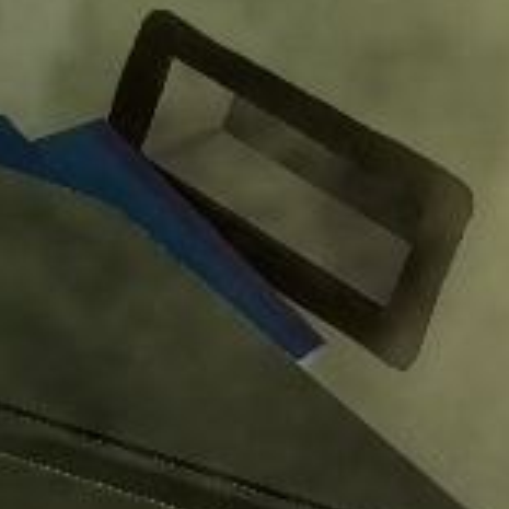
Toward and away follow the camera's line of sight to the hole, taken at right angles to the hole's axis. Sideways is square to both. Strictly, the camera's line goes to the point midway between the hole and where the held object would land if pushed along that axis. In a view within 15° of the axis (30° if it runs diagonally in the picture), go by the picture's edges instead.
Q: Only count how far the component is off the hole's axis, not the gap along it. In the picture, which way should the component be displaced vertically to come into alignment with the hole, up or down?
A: Up
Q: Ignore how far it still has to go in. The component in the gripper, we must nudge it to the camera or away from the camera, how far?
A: To the camera, 2 mm.
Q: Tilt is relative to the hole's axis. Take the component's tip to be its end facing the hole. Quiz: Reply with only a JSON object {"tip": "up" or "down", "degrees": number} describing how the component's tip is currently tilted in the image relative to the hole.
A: {"tip": "up", "degrees": 3}
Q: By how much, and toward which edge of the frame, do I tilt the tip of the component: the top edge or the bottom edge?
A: 3° toward the bottom edge
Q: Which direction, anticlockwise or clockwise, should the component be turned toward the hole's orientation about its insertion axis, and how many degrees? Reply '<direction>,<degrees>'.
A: anticlockwise,15
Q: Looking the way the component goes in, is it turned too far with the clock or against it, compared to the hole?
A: With it
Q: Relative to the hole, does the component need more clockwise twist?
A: No.
